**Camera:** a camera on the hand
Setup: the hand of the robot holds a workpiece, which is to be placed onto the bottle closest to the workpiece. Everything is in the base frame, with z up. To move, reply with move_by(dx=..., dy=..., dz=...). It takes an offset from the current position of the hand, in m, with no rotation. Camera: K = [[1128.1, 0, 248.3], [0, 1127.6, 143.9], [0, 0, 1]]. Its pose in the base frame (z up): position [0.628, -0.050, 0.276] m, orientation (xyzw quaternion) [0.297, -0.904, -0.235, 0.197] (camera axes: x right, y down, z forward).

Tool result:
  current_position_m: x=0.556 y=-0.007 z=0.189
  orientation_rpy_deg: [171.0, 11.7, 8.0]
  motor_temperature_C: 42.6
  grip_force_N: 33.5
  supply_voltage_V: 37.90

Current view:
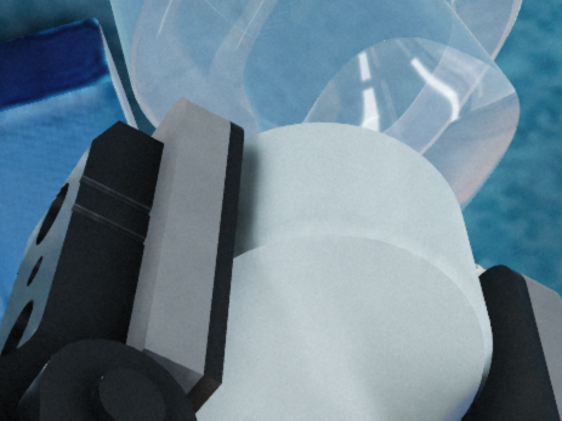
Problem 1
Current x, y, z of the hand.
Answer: x=0.556 y=-0.007 z=0.189
